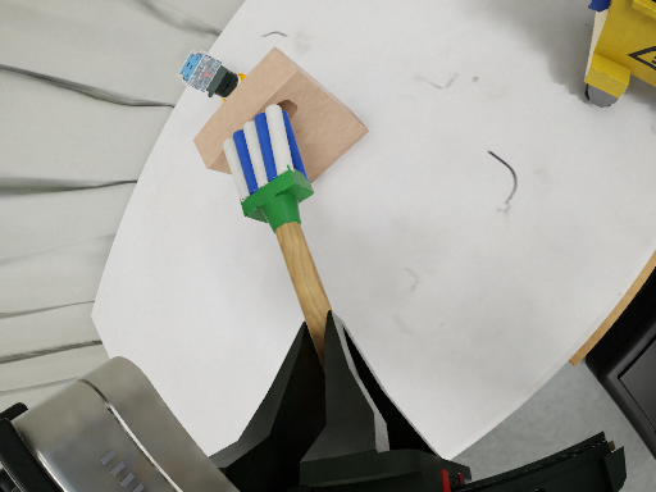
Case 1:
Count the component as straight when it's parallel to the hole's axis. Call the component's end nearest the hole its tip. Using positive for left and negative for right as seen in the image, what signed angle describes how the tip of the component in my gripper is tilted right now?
-11°
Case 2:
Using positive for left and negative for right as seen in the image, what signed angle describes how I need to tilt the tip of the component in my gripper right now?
11°
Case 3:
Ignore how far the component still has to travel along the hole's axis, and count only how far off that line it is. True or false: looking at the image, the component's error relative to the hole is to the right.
False
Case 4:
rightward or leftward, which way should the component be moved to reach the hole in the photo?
rightward
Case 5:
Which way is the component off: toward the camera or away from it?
Toward the camera, 20 mm.
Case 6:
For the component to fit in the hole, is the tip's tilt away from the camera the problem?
Yes
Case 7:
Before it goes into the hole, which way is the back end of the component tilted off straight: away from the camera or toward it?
The back end is tilted 2° toward the camera.
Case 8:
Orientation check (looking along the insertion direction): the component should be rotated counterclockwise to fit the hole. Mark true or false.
True
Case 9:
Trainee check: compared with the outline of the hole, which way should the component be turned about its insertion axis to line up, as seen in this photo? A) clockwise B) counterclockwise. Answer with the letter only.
B
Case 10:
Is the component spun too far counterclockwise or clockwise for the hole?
Clockwise
